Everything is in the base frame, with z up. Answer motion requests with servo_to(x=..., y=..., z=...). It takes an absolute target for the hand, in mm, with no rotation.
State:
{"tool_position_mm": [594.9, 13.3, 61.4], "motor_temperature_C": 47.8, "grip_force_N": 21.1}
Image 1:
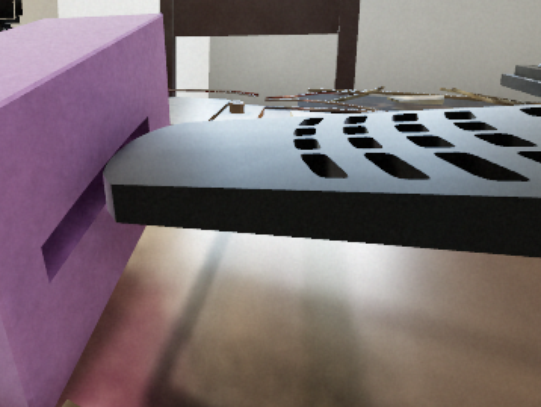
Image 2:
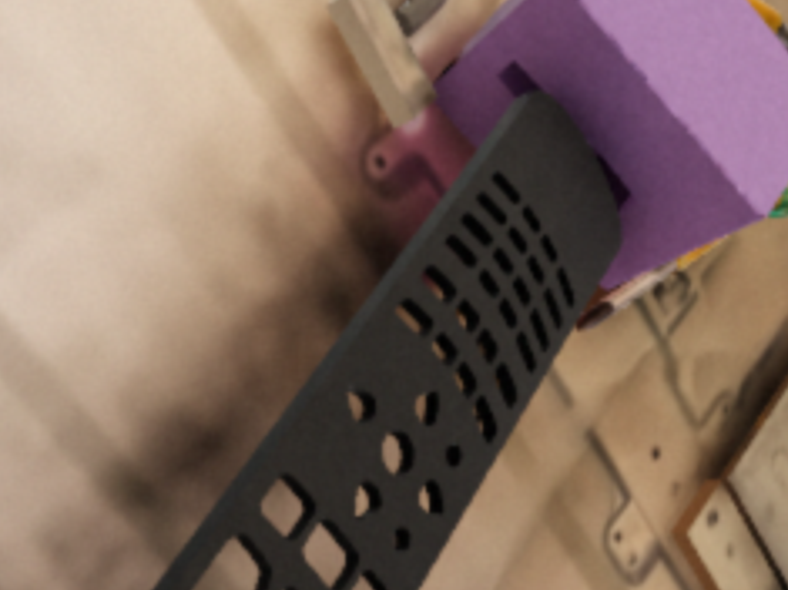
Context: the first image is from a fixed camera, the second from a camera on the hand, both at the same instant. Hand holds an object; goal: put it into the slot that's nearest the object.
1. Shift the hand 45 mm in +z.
servo_to(x=594.9, y=13.3, z=106.4)
